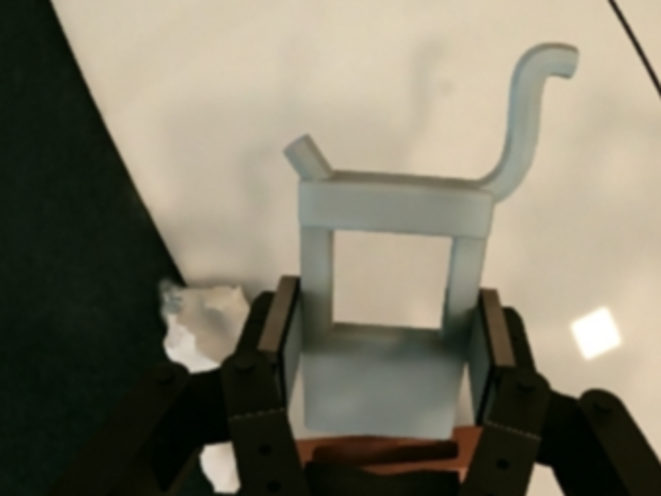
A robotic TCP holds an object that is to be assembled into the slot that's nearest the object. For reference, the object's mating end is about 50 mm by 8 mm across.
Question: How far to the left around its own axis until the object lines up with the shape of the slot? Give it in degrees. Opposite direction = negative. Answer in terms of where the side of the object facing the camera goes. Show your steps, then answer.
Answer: Across its leading end, its midline runs from [305, 424] to [450, 434]
Matched to the slot, that would run from [305, 423] to [450, 435]
So it's rolled about 1° to the right
Answer: 1
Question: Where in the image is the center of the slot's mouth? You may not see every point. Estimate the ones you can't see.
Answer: [383, 452]
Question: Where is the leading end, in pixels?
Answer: [377, 429]
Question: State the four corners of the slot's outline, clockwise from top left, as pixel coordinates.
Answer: [313, 446], [458, 434], [459, 458], [309, 469]
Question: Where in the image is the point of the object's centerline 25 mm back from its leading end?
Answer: [382, 374]
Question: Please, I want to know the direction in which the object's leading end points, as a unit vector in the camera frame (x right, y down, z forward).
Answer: [-0.03, 0.82, 0.57]
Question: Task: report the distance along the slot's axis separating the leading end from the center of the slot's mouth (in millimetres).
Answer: 10.1 mm
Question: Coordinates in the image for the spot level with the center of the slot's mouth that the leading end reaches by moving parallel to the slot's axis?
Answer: [383, 448]
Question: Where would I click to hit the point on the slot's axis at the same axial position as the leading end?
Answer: [378, 434]
